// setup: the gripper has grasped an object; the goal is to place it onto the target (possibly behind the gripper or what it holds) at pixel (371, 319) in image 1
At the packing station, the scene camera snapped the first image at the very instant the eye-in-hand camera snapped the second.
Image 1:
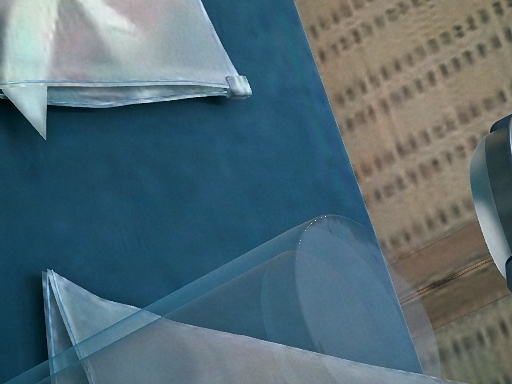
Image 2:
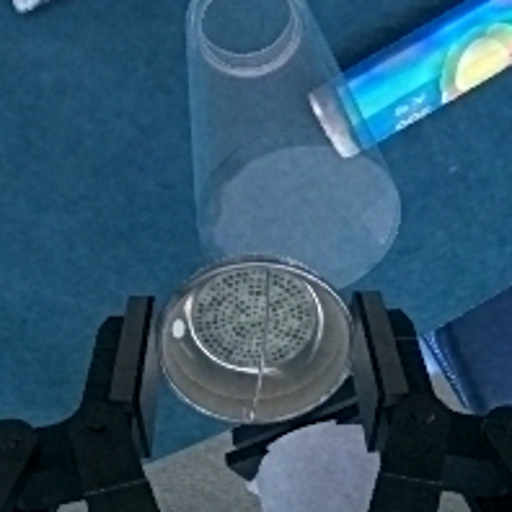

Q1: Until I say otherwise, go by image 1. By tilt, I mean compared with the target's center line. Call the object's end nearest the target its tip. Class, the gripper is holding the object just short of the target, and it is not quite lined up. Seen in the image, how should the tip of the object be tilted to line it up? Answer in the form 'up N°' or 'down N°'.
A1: down 10°

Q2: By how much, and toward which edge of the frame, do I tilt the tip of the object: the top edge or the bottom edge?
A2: 10° toward the bottom edge

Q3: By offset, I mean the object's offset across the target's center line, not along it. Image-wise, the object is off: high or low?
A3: High

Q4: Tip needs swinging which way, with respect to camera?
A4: Away from the camera.

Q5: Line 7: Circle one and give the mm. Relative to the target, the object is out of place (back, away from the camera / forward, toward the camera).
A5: Back, away from the camera, 17.3 mm
